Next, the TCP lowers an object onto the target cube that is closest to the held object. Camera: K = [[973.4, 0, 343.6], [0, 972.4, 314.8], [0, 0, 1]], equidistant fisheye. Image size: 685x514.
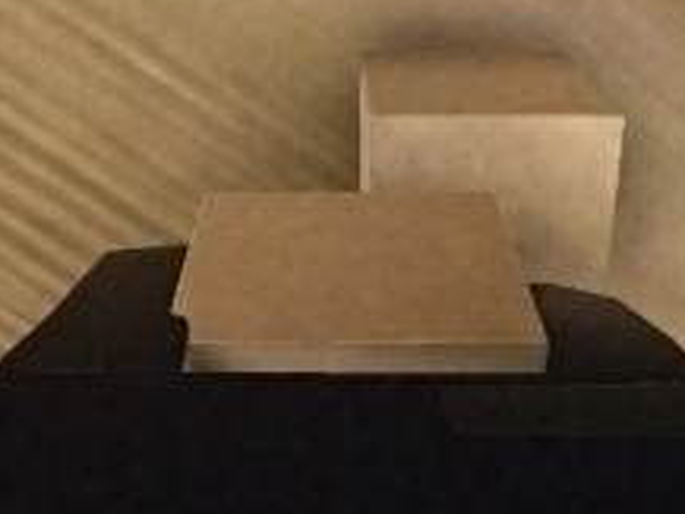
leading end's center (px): (348, 315)
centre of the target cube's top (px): (493, 233)
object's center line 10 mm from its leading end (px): (350, 367)
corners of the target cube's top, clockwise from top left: (368, 114), (626, 115), (600, 337), (368, 343)
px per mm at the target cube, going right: 8.7
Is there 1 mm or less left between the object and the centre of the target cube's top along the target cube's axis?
no
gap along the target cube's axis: 11.5 mm
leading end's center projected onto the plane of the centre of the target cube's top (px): (346, 265)
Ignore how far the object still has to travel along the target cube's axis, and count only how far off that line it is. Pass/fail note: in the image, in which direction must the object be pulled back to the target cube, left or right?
Right
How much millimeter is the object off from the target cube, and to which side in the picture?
17.4 mm to the left
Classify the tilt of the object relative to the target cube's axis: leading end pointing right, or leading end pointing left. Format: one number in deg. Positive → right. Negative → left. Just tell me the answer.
0
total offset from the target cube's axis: 17.4 mm
